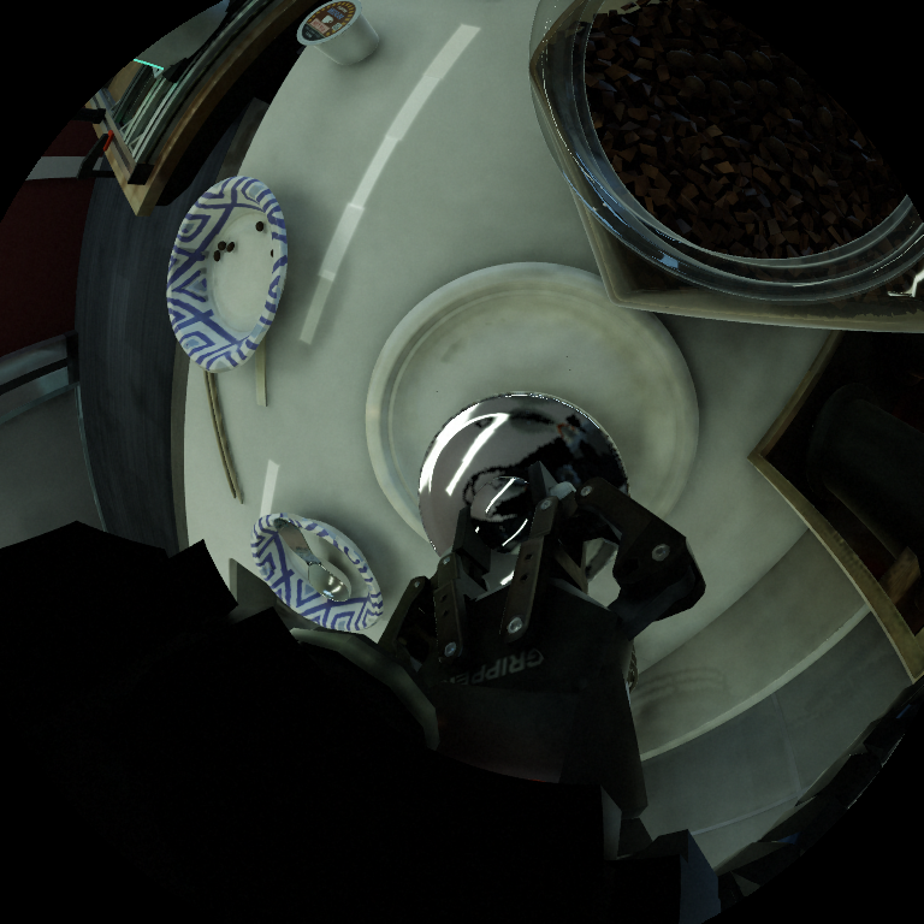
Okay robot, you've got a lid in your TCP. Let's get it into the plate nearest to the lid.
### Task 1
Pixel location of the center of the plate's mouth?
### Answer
(530, 447)

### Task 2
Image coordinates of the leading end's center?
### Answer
(522, 498)

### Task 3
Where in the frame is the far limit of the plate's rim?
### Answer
(517, 567)

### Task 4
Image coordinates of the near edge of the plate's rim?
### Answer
(541, 282)

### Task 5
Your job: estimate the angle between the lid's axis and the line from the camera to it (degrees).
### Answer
18

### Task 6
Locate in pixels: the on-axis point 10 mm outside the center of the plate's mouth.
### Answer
(530, 453)

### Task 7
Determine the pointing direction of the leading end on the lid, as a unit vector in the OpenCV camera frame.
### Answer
[0.34, -0.15, 0.93]

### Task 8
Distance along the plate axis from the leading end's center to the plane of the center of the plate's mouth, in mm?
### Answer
20 mm

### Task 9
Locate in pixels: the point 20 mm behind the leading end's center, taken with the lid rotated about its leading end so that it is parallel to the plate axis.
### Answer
(520, 516)

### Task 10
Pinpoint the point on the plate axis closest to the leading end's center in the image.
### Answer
(529, 461)

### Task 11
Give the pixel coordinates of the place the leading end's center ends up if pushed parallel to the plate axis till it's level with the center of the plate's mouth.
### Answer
(524, 482)

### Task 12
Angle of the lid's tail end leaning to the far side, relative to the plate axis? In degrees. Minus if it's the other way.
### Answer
-16

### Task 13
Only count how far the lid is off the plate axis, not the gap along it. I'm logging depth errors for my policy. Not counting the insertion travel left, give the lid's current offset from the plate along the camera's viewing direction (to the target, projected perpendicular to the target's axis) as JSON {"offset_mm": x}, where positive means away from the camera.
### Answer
{"offset_mm": 26}

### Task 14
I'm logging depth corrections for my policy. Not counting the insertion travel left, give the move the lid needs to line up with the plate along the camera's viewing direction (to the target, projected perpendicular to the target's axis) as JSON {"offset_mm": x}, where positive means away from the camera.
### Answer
{"offset_mm": -26}

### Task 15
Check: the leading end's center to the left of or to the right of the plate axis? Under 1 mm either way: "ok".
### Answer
left

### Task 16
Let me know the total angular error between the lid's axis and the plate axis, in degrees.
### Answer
18
